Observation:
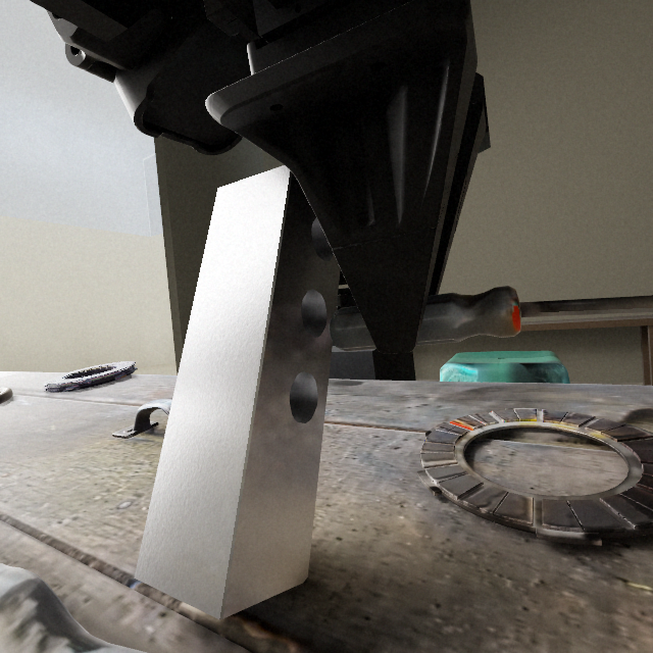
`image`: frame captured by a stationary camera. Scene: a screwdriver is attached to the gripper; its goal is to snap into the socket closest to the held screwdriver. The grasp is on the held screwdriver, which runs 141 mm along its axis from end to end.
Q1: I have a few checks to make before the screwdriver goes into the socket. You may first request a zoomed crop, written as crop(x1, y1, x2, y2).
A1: crop(260, 240, 490, 470)
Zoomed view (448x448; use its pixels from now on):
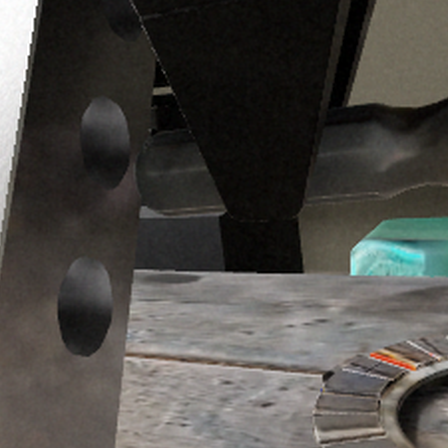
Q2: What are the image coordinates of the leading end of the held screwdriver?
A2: (144, 175)
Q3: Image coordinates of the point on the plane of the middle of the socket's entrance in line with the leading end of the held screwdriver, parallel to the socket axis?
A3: (131, 176)
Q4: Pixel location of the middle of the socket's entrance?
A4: (106, 142)
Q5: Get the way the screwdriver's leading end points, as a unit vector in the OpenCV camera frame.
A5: [-0.90, 0.08, 0.43]
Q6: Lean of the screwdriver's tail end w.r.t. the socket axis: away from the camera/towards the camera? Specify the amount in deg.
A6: away, 5.7 deg
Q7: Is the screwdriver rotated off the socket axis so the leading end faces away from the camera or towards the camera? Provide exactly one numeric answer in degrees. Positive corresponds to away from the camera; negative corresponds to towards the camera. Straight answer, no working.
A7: -5.7
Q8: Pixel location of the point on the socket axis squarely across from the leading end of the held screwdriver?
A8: (119, 141)
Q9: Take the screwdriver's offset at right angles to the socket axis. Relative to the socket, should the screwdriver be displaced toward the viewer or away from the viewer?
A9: Toward the viewer
